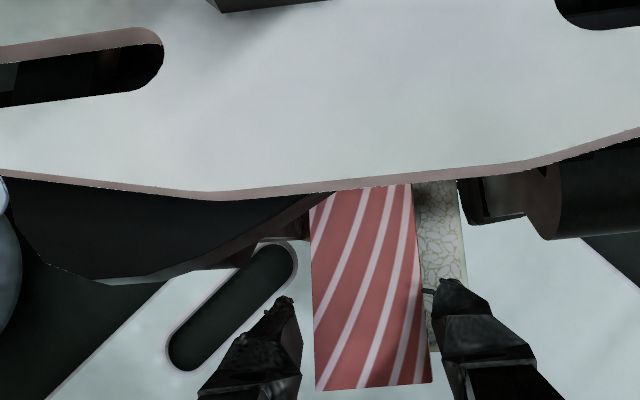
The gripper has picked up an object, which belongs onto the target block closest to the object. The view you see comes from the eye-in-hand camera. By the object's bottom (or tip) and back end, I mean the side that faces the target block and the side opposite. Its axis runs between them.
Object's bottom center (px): [367, 229]
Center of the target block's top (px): [390, 214]
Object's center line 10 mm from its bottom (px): [361, 217]
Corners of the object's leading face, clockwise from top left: [313, 103], [403, 91], [433, 384], [325, 390]
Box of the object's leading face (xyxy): [313, 91, 433, 390]
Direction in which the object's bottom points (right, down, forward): [0.20, 0.33, 0.92]
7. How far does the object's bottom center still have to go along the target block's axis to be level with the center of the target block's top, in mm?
Can't tell exactly from nearly end-on: probably 0 to 14 mm. A side view would settle it.
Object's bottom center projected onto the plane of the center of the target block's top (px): [370, 235]
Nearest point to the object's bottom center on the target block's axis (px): [387, 207]
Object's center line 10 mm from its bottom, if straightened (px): [362, 221]
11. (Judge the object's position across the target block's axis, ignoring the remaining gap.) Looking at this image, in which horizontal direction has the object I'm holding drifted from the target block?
To the left.
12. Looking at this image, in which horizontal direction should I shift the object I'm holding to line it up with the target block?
To the right.
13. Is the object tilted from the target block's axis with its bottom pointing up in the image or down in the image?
Down
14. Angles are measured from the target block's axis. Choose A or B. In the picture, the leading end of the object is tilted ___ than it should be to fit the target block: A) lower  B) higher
A
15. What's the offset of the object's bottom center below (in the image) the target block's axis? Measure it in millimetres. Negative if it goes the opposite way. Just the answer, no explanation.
+5.4
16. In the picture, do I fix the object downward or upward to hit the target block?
Fix it upward in the picture.
